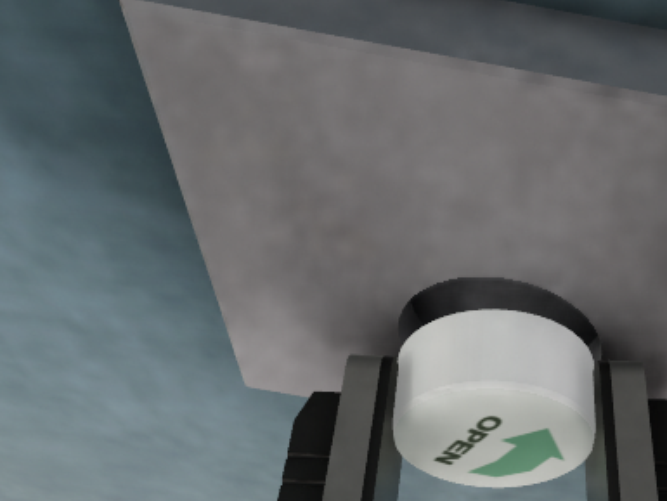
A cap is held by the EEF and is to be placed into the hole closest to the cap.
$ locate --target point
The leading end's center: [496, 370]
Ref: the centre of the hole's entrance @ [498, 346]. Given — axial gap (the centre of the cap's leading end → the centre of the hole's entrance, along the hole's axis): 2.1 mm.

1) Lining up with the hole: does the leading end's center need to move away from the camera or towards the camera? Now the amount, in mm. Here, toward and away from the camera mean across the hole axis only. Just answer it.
Towards, 3.7 mm
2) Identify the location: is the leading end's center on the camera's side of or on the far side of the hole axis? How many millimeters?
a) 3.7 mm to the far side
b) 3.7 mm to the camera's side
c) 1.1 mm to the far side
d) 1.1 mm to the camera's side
a
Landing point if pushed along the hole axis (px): [498, 360]
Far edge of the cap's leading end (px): [486, 420]
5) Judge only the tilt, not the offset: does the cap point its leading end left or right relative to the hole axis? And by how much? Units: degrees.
Left, 7 degrees
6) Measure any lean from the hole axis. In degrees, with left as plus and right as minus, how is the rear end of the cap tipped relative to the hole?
-7°
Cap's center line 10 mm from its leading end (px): [494, 423]
